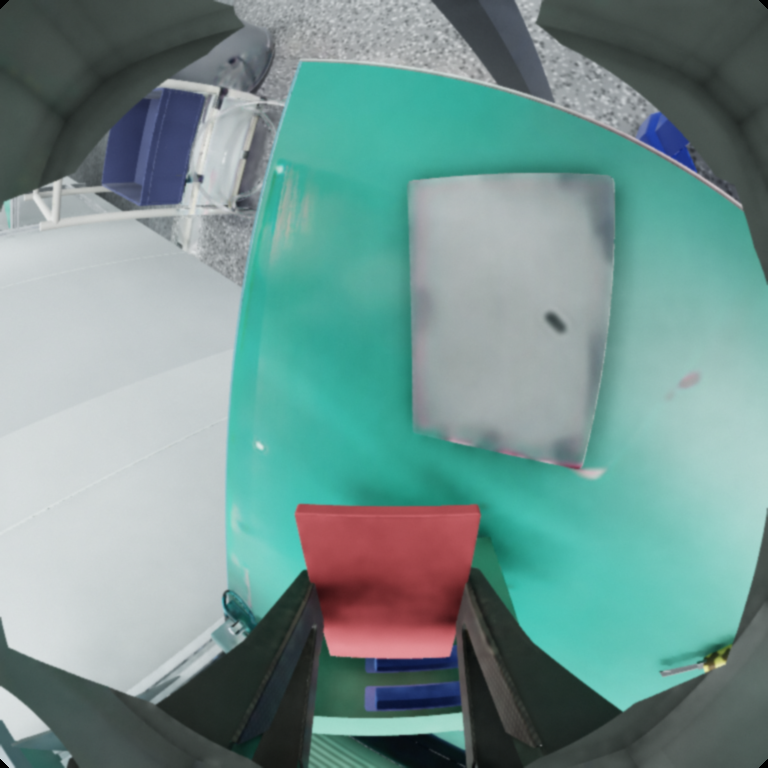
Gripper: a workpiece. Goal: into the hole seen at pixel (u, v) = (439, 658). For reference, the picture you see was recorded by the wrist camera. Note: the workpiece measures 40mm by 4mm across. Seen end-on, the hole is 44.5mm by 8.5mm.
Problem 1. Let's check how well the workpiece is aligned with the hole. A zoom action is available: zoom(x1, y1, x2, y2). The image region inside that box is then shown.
zoom(260, 348, 680, 768)
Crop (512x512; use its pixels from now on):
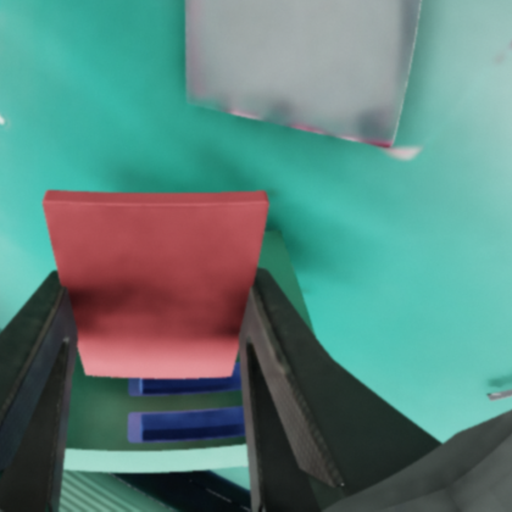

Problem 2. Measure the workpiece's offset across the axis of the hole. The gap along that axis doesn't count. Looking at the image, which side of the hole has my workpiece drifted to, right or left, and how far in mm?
Left, 17 mm

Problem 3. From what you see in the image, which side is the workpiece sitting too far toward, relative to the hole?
The left

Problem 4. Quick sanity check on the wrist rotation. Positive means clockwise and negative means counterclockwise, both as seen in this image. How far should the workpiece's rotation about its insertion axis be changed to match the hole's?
-3°

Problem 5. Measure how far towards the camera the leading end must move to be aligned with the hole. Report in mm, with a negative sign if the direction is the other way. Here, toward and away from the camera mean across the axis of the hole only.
-2

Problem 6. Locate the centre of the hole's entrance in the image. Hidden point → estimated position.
(218, 377)

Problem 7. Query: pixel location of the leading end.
(158, 373)

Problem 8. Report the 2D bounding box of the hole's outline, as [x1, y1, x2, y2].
[139, 356, 297, 394]

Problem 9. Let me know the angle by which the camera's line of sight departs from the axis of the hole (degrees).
26

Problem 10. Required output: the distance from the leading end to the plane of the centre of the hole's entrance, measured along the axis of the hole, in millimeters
5

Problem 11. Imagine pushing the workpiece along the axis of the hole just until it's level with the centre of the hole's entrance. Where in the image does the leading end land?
(158, 380)
